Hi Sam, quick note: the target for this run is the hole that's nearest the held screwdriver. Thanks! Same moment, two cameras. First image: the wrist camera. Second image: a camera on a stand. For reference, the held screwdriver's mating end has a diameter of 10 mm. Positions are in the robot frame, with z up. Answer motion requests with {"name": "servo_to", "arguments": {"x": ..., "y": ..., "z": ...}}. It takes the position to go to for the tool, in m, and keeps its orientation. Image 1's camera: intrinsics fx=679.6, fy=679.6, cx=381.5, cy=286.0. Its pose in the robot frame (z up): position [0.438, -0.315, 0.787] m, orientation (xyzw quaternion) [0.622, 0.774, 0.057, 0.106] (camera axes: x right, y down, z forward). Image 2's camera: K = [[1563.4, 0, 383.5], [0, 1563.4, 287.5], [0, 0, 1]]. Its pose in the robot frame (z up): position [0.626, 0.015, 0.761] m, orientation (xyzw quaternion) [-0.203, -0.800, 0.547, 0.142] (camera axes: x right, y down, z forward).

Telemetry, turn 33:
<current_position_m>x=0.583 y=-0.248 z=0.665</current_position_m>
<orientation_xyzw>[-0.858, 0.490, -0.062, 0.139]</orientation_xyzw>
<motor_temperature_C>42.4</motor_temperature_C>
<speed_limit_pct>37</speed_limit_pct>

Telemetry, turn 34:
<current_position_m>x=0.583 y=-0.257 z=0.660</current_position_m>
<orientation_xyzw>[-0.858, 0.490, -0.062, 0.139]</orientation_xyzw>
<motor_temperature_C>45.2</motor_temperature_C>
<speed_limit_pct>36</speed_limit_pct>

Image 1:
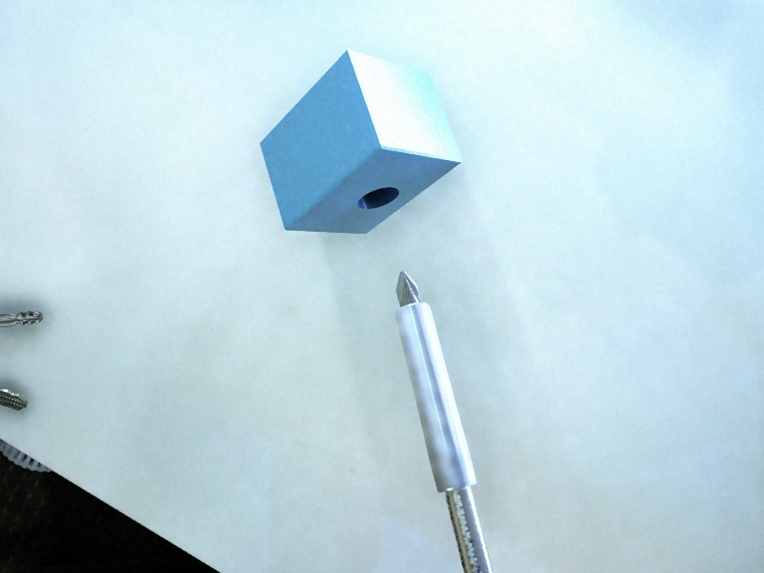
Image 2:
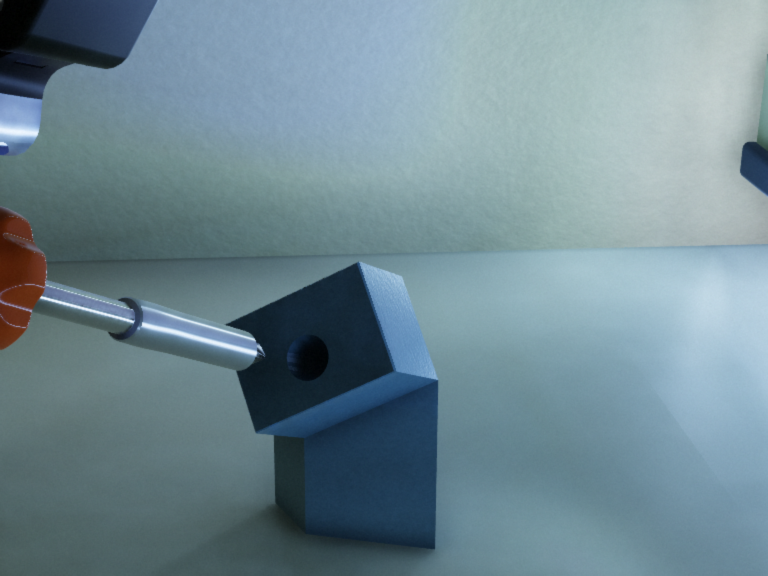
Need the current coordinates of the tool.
x=0.583 y=-0.257 z=0.660

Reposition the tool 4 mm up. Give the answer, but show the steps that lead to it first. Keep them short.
Now at x=0.583 y=-0.257 z=0.660
Move by x=0.000 y=0.000 z=0.004
x: 0.583 + 0.000 = 0.583
y: -0.257 + 0.000 = -0.257
z: 0.660 + 0.004 = 0.664
So: {"name": "servo_to", "arguments": {"x": 0.583, "y": -0.257, "z": 0.664}}

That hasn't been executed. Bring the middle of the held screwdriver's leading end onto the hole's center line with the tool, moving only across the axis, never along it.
{"name": "servo_to", "arguments": {"x": 0.582, "y": -0.257, "z": 0.662}}

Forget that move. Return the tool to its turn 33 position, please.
{"name": "servo_to", "arguments": {"x": 0.583, "y": -0.248, "z": 0.665}}
